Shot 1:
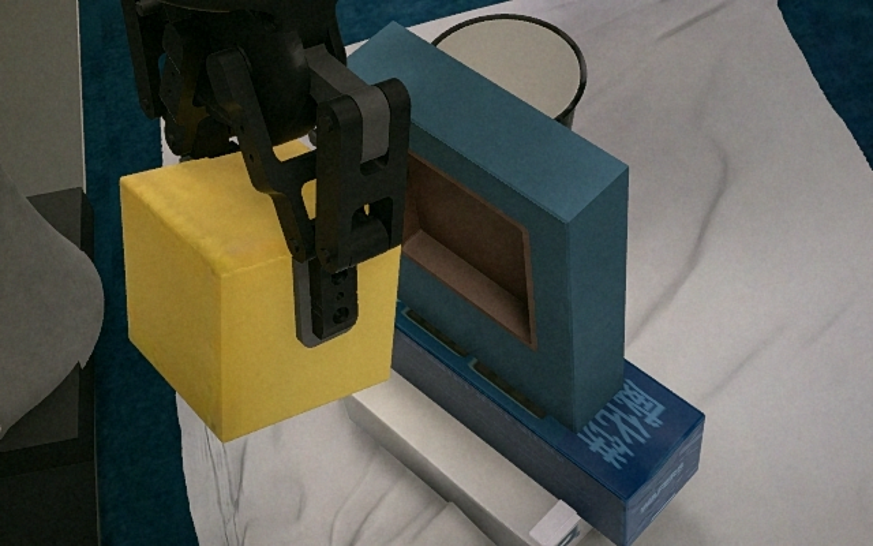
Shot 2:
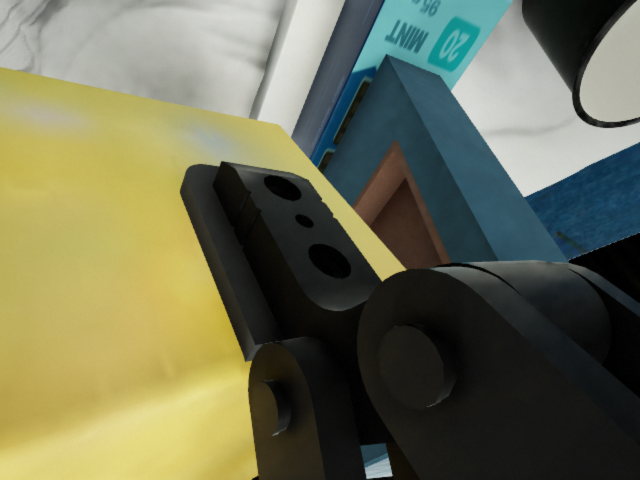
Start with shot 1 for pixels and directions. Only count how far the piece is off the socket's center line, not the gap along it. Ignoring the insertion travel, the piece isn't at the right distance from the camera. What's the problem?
It's too close to the camera.
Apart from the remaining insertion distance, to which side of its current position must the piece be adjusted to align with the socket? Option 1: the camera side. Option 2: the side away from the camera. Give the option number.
2
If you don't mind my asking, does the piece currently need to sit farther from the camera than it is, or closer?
farther
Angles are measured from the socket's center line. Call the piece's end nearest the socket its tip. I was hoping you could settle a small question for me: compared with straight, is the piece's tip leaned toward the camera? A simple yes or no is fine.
No
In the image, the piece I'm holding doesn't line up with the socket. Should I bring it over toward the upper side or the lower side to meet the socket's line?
lower
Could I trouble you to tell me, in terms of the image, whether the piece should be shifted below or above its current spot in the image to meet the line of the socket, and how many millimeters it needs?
Below, 23.6 mm
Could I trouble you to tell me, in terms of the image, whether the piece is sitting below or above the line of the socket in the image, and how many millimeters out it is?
Above, 23.6 mm
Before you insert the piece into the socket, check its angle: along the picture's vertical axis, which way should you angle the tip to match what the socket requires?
Up
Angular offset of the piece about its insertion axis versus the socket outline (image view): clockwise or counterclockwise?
counterclockwise
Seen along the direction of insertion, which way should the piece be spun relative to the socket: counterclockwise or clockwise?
It should be spun clockwise.
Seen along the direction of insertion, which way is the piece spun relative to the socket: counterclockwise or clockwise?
It's spun counterclockwise.
